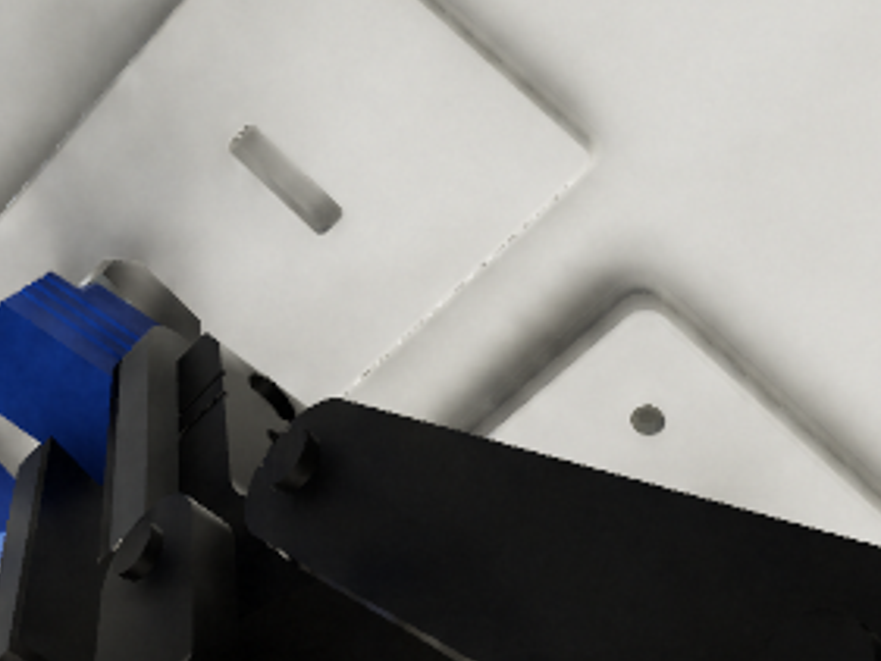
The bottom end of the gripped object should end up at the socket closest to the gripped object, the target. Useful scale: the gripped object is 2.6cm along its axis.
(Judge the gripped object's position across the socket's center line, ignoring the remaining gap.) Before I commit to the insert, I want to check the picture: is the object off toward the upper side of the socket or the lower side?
It's off toward the lower side in the picture.
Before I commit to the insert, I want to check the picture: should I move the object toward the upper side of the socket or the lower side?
Move it toward the upper side in the picture.
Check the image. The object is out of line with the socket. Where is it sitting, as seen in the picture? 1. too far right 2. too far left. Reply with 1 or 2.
2
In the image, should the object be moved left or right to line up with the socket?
Right
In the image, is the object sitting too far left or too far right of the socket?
Left
